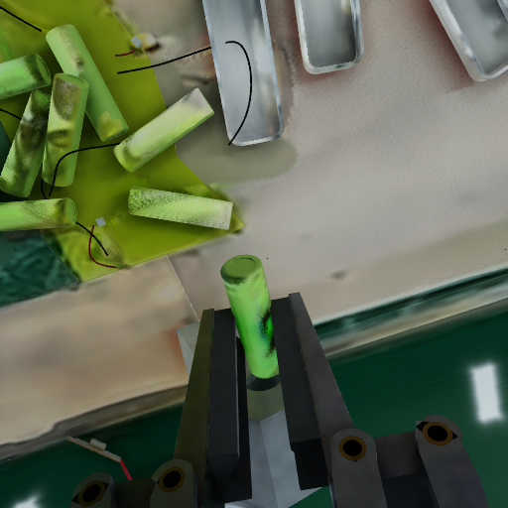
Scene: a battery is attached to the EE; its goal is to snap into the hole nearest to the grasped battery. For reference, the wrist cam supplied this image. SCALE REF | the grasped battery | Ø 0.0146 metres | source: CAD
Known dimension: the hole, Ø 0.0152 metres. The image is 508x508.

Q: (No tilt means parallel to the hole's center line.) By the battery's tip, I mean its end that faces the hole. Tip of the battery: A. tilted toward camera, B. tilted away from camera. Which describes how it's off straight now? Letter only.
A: B

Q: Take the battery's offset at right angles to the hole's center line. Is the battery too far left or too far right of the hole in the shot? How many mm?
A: Right, 2.8 mm

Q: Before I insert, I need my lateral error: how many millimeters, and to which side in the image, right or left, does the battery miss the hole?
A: 2.8 mm, right

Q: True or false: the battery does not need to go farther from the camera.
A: True

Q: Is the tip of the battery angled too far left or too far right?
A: Too far right
